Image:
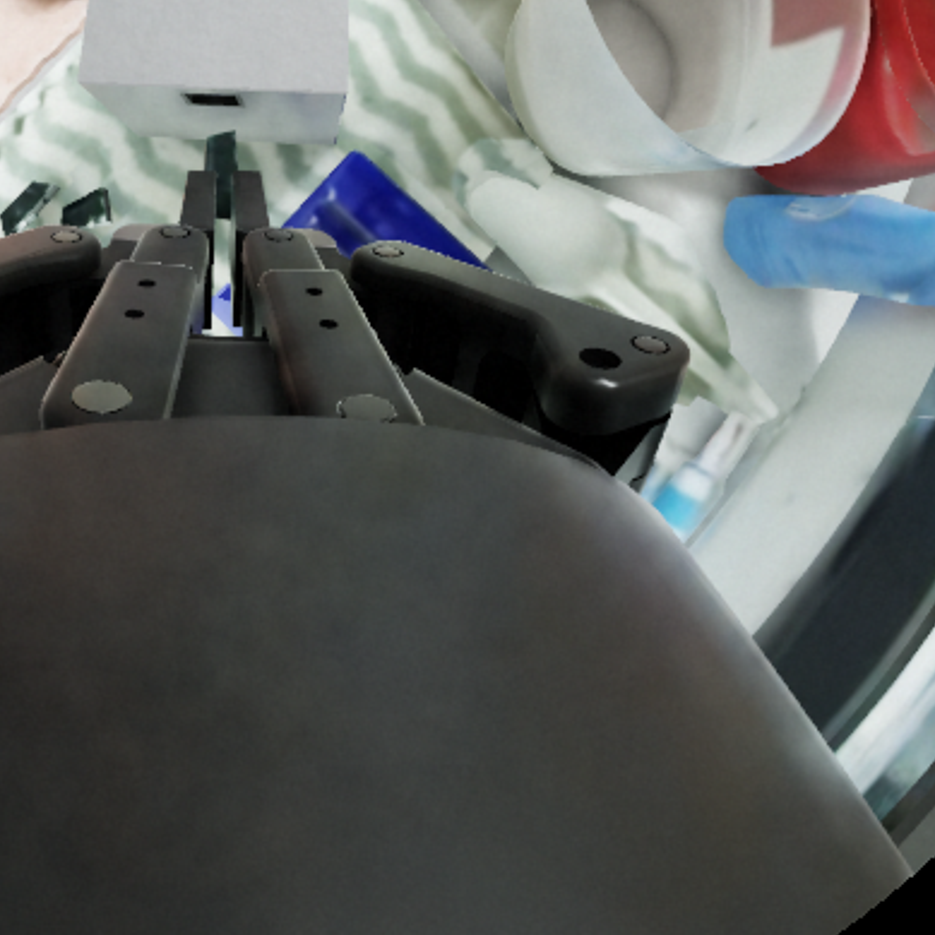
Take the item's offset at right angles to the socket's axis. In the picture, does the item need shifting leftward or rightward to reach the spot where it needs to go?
It needs shifting leftward.

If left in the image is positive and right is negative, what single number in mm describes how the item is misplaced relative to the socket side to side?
-3.6 mm

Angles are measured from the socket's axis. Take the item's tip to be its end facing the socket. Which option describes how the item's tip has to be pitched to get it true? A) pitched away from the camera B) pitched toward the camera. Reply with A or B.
B
